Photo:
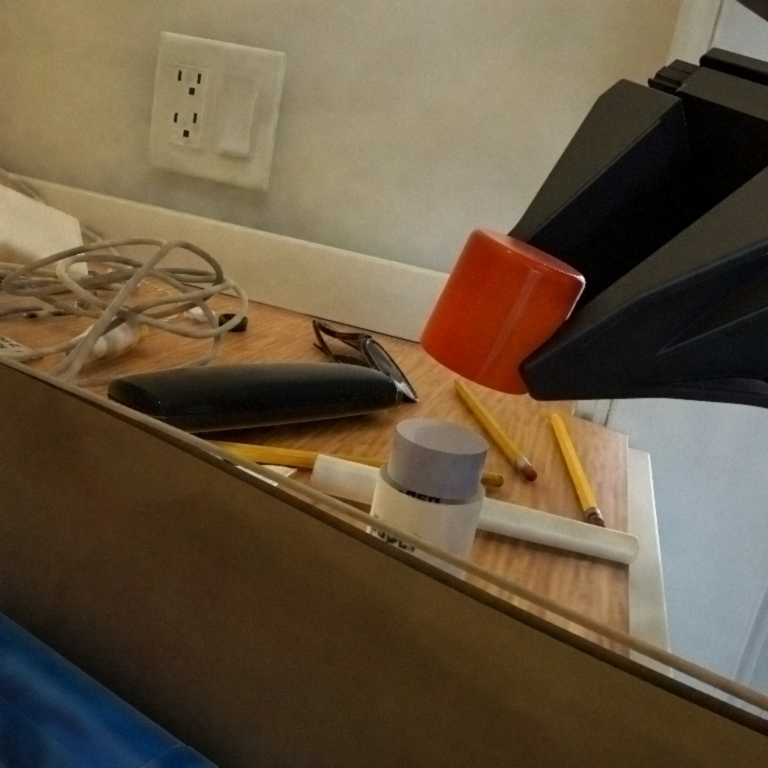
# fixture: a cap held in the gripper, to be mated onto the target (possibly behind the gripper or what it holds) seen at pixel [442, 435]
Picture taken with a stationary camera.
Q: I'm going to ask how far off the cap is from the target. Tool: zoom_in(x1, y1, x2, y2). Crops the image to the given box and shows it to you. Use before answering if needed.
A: zoom_in(350, 140, 700, 490)
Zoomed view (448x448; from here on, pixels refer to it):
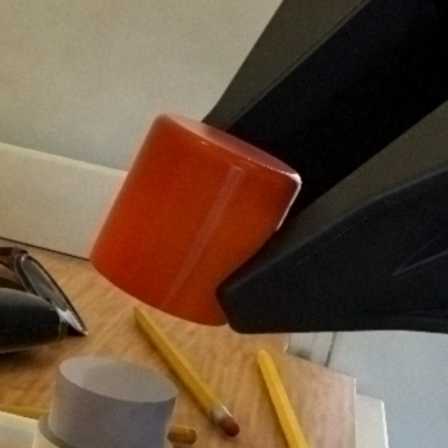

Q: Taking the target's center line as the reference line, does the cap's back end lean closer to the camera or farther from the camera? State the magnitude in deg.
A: closer, 1.5°

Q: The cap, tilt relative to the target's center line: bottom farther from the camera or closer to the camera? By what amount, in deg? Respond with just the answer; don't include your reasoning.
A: farther, 1.5°

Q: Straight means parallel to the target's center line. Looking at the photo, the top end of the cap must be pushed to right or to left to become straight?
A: left

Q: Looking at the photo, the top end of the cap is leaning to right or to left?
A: right

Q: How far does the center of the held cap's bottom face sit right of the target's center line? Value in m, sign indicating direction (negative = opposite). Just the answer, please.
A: 0.003

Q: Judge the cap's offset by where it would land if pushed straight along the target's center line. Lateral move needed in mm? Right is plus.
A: -3 mm

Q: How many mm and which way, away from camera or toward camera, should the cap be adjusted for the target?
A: 3 mm away from the camera.
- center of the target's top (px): [118, 378]
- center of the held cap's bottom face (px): [158, 287]
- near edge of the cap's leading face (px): [154, 308]
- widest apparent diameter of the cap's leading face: 155 px
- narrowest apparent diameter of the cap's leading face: 39 px
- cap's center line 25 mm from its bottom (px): [223, 156]
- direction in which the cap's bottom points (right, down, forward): [-0.39, 0.86, 0.31]

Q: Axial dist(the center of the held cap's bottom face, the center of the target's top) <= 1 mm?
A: no
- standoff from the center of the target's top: 0.019 m
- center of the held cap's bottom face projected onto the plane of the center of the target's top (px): [136, 387]
